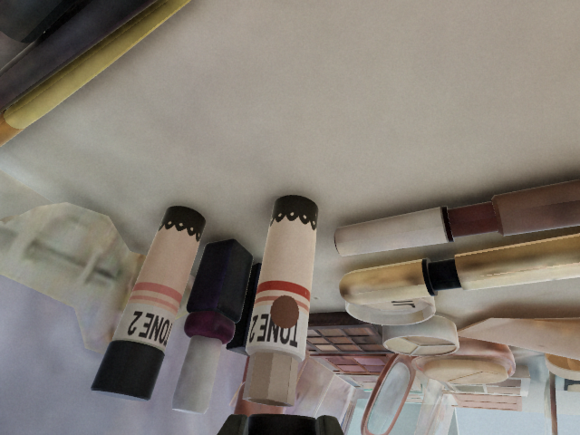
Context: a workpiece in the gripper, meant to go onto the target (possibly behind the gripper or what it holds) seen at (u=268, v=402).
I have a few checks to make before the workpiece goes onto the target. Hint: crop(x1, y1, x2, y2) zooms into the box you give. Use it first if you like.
crop(180, 275, 340, 435)
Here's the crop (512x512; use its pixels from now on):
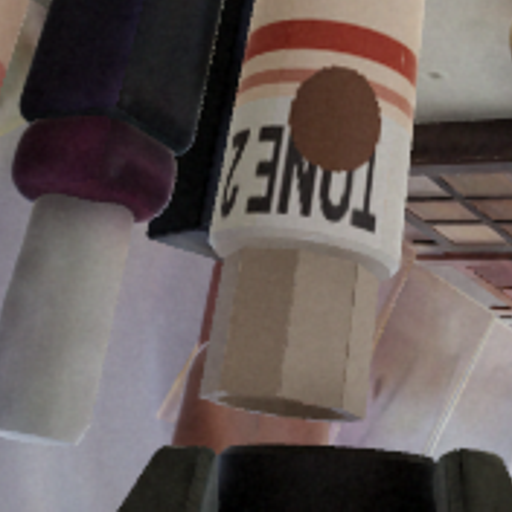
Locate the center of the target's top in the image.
(281, 408)
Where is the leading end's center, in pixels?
(329, 454)
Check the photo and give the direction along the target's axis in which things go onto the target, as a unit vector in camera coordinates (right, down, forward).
[0.12, -0.81, 0.57]
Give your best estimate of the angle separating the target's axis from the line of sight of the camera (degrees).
83.8
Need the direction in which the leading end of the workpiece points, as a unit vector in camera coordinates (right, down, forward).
[0.04, -0.83, 0.56]
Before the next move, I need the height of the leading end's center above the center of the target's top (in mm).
3.2
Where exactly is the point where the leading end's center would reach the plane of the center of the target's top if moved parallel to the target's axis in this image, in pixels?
(334, 413)
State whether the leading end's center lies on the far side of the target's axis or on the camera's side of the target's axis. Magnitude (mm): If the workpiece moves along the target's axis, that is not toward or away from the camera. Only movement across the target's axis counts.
1.9 mm to the camera's side
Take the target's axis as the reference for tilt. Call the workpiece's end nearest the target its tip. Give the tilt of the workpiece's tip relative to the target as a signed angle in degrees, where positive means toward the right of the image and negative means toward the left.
-4.6°
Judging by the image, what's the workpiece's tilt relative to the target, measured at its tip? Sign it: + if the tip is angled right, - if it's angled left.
-4.6°
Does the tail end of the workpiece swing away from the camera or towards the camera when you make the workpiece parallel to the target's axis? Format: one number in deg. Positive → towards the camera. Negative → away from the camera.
0.6
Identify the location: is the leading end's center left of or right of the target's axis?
right
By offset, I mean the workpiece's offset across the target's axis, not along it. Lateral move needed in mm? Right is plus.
-4.8 mm
